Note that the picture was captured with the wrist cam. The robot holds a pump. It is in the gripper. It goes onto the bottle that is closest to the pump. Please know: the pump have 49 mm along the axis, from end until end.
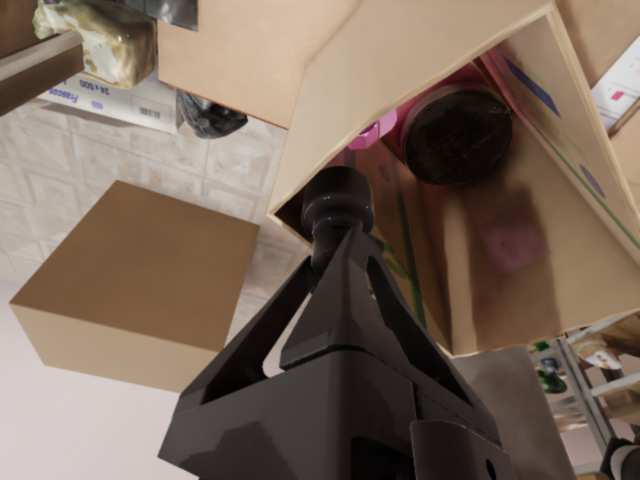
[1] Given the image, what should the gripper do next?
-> Shift the pump 10.2 mm right and 1.6 mm toward the camera. Then slide it straight on.
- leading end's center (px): (338, 194)
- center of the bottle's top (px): (358, 132)
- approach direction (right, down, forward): [0.08, -0.71, 0.70]
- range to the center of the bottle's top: 23.1 cm
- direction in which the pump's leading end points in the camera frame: [0.06, -0.71, 0.70]
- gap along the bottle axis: 65.5 mm
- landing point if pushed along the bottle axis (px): (342, 134)
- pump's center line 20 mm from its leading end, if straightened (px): (337, 220)
